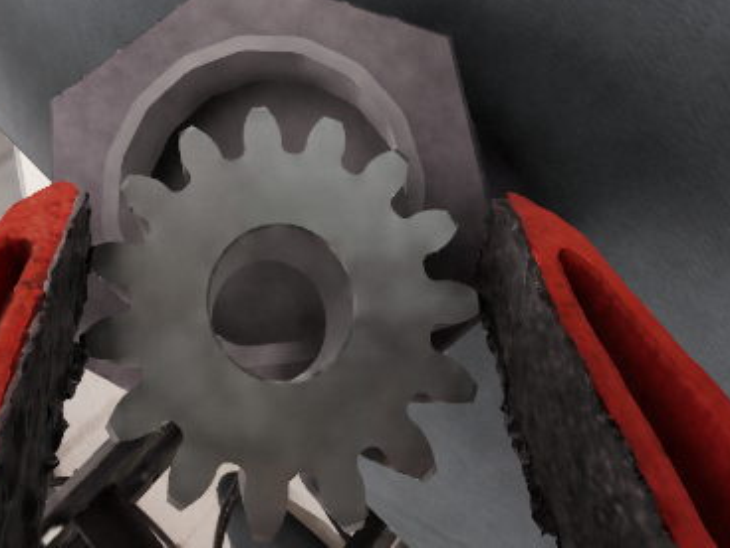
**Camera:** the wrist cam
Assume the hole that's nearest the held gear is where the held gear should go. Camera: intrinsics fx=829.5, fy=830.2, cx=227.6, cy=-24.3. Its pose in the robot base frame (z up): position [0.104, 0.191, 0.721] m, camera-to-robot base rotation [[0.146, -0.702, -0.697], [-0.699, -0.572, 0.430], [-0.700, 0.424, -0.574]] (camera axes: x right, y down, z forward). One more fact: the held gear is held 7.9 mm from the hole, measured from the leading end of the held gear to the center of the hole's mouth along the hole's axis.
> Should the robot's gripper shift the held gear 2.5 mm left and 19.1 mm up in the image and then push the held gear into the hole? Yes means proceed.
No. Tilt the held gear's back end 11.6° left, pivoting on its leading end. Then make that move, and push it straight in.
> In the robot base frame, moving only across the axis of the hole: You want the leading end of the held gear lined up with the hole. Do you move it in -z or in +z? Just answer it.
-z
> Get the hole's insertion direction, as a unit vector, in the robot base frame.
[-0.89, 0.00, -0.46]
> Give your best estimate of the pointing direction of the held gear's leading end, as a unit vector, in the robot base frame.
[-0.94, 0.13, -0.31]
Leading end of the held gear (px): (268, 320)
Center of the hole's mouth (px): (257, 186)
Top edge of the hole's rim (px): (255, 49)
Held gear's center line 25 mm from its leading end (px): (281, 300)
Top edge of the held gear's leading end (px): (265, 160)
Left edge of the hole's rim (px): (117, 192)
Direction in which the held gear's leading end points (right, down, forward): [-0.01, 0.45, 0.89]
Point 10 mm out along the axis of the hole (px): (245, 172)
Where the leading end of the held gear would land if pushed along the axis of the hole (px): (277, 324)
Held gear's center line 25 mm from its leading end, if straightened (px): (233, 305)
